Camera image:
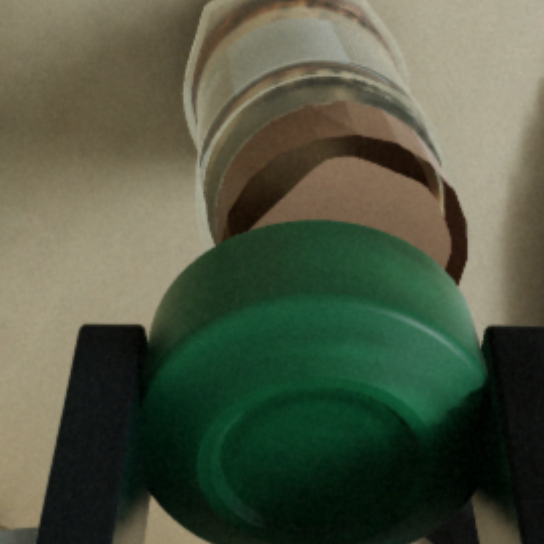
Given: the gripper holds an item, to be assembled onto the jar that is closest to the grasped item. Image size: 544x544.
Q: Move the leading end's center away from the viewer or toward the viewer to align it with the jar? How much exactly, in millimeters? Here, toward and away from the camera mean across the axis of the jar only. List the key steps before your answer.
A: Leading end at (313, 355), jar at (347, 259)
Gap along the axis ≈ 23.1 mm
Pushed straight on, it lands at (297, 276)
Its miss has a component of 4.5 px away from the viewer
Scale that way ≈ 6.41 px/mm
Offset = 4.5 / 6.41 = 0.7 mm
=> toward, 0.7 mm

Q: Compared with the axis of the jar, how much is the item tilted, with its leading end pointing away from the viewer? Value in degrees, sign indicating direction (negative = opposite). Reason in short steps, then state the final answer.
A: Leading end at (313, 355)
10 mm back along its center line: (315, 410)
If it were straight, that would be at (321, 397)
The difference has a component of 12.1 px away from the viewer
At about 7.37 px/mm, that's 12.1 / 7.37 = 1.6 mm
Its tail end leans asin(1.6 / 10) = 9° that way, so its leading end points toward the viewer
=> -9

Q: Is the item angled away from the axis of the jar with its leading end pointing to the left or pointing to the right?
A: right

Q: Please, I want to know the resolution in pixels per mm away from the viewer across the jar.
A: 6.4

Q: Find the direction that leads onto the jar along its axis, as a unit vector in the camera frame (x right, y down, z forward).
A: [-0.12, -0.43, 0.90]

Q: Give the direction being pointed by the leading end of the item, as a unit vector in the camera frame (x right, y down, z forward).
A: [-0.05, -0.59, 0.81]

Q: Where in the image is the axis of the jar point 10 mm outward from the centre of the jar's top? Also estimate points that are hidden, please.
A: (357, 290)

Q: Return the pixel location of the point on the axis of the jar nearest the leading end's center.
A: (370, 336)
